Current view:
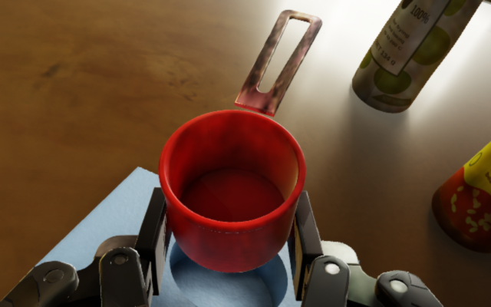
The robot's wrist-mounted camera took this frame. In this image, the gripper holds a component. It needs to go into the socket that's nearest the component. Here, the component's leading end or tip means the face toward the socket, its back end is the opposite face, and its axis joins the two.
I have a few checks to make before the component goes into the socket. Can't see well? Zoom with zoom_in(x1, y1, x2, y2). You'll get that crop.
zoom_in(50, 7, 350, 307)
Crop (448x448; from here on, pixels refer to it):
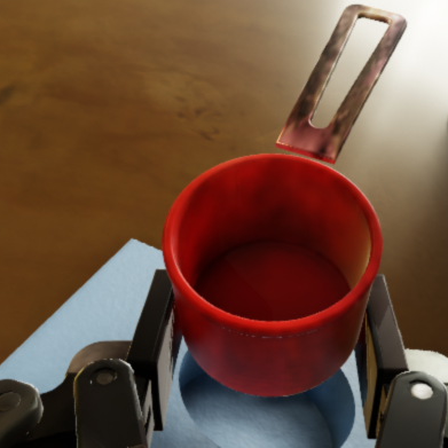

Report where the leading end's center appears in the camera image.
[271, 311]

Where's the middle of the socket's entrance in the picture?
[269, 386]

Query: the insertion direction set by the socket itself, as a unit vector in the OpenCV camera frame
[-0.28, 0.81, 0.51]

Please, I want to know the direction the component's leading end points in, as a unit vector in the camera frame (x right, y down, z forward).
[-0.04, 0.61, 0.79]

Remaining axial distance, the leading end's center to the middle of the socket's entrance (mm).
28 mm

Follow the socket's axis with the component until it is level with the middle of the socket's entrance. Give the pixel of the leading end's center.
[246, 381]

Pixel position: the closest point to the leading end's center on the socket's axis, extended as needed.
[296, 317]

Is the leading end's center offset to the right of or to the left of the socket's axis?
left

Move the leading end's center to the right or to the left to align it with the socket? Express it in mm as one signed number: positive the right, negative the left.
7

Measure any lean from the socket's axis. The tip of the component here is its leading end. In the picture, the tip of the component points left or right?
right

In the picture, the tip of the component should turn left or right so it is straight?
left

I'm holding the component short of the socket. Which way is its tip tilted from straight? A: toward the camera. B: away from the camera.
B

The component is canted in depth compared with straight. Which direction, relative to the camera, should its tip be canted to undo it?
Toward the camera
